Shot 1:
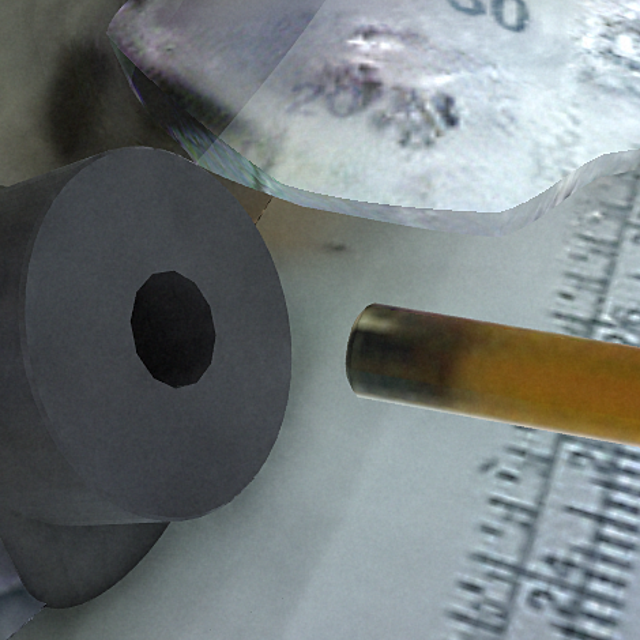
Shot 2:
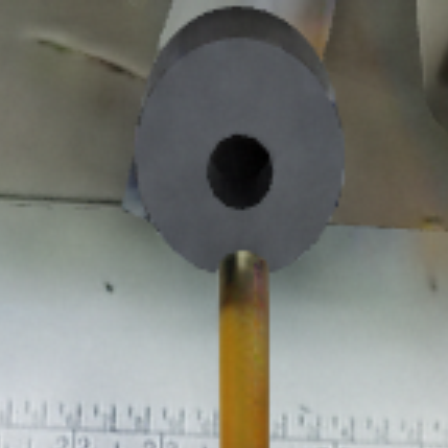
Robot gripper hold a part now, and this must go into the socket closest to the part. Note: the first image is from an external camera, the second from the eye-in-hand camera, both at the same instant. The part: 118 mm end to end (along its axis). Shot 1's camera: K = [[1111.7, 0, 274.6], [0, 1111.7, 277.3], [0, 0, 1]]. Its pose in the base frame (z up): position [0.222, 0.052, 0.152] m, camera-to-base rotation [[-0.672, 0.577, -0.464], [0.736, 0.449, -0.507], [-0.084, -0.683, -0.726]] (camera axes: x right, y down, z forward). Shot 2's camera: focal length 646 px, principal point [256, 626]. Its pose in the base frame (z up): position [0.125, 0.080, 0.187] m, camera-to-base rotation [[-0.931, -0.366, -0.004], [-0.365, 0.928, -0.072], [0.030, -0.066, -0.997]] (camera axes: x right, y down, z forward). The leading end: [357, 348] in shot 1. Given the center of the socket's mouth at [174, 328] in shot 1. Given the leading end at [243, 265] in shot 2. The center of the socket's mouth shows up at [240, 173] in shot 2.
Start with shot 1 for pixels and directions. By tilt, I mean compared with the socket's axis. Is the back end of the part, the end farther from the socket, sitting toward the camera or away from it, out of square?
Away from it
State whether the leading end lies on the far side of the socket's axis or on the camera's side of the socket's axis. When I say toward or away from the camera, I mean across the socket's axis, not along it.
Far side
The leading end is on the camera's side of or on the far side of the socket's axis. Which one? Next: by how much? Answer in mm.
6.4 mm to the far side
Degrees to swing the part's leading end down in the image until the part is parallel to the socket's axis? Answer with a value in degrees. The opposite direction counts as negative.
+18.6
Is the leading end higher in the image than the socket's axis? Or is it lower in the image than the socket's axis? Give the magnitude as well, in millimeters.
6.5 mm lower
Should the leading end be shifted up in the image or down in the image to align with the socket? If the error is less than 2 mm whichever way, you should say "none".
Up
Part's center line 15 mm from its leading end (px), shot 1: [477, 368]
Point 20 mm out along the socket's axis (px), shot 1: [292, 305]
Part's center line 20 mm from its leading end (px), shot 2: [243, 346]
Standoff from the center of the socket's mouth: 23.8 mm
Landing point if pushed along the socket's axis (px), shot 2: [242, 215]
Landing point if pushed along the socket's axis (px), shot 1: [215, 370]
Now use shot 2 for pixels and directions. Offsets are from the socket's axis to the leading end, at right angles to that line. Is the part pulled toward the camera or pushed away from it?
pushed
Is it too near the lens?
No
